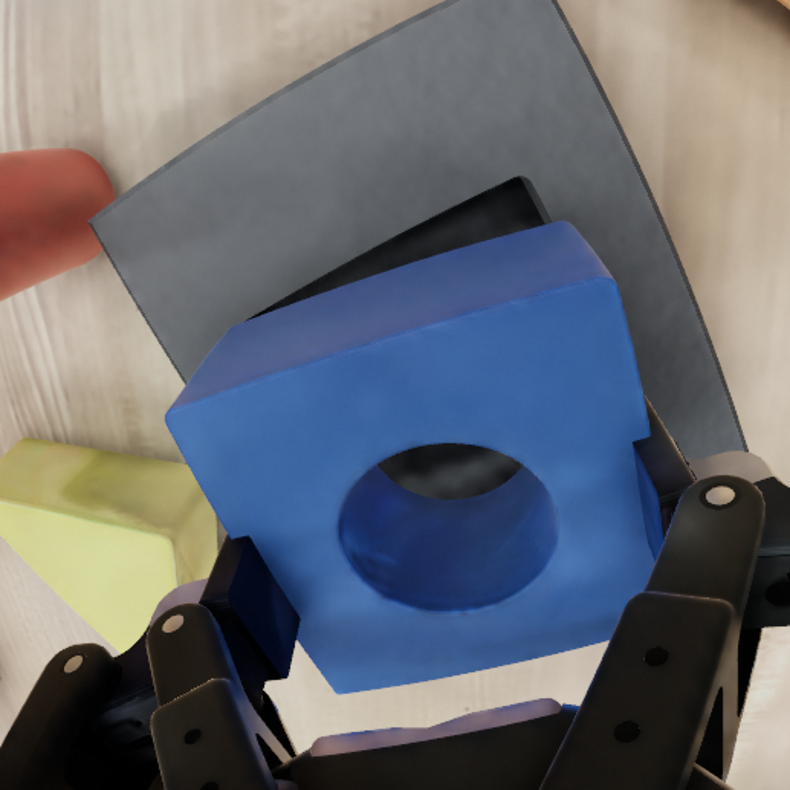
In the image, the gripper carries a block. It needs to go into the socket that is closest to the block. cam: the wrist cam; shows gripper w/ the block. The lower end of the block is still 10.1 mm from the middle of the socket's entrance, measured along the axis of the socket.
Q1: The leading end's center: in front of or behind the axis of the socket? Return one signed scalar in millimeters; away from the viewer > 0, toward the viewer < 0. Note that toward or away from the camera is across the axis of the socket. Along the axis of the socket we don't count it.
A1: 2
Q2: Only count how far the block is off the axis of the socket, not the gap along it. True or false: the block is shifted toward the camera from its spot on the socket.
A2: False
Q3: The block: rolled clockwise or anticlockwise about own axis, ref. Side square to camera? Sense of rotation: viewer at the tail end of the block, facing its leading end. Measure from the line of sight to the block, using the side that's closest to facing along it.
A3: Anticlockwise
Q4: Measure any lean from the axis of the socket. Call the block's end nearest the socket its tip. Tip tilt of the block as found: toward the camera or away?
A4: As found, the tip is tilted 7° toward the camera.
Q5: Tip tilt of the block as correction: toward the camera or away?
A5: As correction, the tip should be tilted 7° away from the camera.
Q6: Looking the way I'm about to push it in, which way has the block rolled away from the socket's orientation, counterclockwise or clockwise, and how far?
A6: Clockwise, 9°.
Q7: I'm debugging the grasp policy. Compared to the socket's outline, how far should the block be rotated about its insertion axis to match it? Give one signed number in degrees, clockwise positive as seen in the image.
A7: -9°
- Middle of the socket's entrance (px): x=448, y=403
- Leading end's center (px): x=447, y=427
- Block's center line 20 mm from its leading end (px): x=447, y=479
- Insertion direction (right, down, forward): [0.02, -0.37, 0.93]
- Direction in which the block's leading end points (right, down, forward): [0.02, -0.49, 0.87]
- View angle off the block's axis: 30°
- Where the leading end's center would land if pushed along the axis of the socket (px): x=447, y=410
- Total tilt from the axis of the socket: 7°
